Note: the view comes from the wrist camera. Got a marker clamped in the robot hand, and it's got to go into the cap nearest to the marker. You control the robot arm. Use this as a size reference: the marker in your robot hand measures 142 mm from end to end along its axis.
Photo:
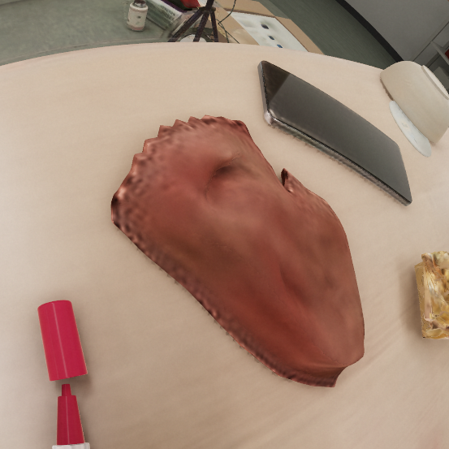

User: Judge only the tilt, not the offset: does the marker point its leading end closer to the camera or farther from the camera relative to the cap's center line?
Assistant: farther
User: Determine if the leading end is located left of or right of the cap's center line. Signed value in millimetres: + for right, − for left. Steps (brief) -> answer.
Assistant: Leading end at (65, 384), cap at (68, 377)
Gap along the axis ≈ 2.6 mm
Pushed straight in, it lands at (64, 378)
Its miss has a component of 4.2 px left
Scale that way ≈ 2.35 px/mm
Offset = 4.2 / 2.35 = 1.8 mm
Final answer: -1.8
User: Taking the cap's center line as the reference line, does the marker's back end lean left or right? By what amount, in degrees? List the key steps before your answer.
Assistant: Leading end at (65, 384)
20 mm back along its center line: (69, 431)
If it were straight, that would be at (75, 429)
The difference has a component of 5.6 px left
At about 2.37 px/mm, that's 5.6 / 2.37 = 2.4 mm
Its back end leans asin(2.4 / 20) = 7° that way, so its leading end points right
Final answer: 7° left
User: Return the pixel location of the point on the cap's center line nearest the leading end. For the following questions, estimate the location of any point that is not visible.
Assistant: (69, 383)
